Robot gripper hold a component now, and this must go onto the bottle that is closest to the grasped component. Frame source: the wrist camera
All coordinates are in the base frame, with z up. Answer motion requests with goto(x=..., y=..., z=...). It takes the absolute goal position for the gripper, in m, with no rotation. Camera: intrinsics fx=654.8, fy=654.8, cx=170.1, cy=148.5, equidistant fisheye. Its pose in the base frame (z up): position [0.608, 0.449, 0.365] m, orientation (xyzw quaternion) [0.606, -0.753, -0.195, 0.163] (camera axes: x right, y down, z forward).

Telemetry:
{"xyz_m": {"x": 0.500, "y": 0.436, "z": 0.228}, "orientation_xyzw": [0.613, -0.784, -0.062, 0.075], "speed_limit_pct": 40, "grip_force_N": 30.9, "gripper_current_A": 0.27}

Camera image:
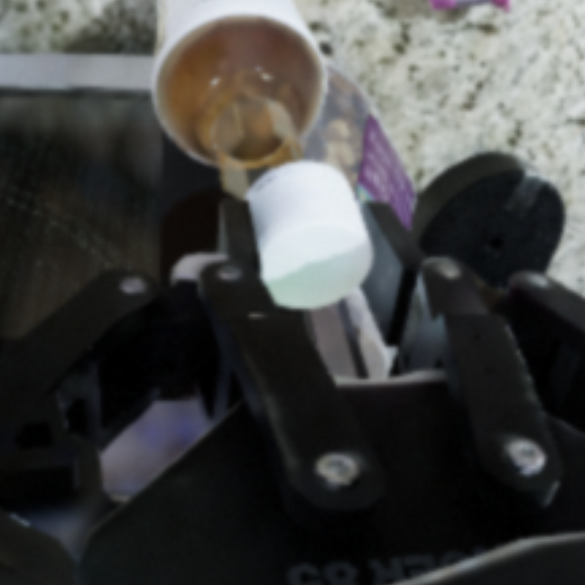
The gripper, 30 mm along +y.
goto(x=0.500, y=0.466, z=0.228)
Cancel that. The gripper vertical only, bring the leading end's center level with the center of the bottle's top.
goto(x=0.500, y=0.436, z=0.212)
